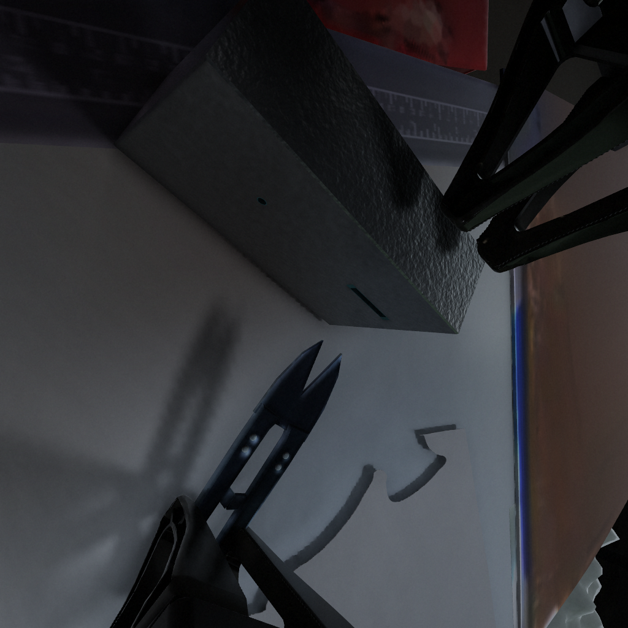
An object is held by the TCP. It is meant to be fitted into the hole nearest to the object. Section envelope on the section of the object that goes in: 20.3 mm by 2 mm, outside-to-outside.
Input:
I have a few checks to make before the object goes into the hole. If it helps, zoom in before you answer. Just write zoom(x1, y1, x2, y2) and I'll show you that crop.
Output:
zoom(160, 230, 500, 570)
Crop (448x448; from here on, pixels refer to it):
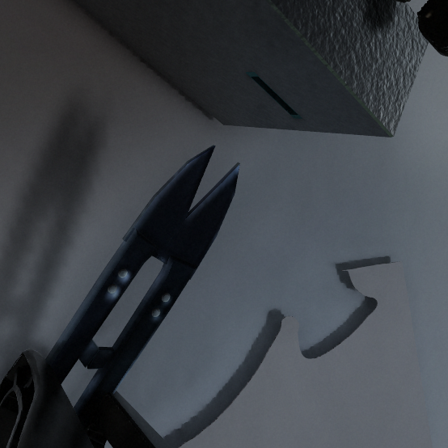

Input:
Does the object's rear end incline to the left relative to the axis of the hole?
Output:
Yes

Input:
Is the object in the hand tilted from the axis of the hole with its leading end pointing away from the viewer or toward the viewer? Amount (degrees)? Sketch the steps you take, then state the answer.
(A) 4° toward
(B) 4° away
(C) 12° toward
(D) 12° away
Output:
If it were straight, the object would be seen about 74° from end-on
It's seen about 86° from end-on
Its rear end leans 86 - 74 = 12° away from the viewer, so its leading end points toward the viewer
Answer: C

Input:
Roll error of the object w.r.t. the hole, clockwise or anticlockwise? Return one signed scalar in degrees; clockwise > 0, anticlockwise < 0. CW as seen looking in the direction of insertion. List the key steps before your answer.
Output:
Across its leading end, its midline runs from (212, 144) to (240, 164)
Matched to the hole, that would run from (214, 145) to (238, 162)
So it's rolled about 13° anticlockwise
Answer: -13

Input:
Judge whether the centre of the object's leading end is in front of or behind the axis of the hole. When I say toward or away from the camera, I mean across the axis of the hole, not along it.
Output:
Behind

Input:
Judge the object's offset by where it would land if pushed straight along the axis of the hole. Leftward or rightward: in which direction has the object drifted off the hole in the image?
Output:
Leftward

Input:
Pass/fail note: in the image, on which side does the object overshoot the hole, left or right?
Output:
Left
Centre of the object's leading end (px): (226, 154)
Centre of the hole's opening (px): (275, 96)
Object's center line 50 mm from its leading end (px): (130, 299)
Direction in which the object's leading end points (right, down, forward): [0.55, -0.83, 0.11]
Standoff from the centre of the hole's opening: 22.6 mm
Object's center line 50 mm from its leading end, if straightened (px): (149, 316)
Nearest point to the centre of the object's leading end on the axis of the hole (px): (245, 161)
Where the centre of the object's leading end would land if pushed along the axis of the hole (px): (257, 90)
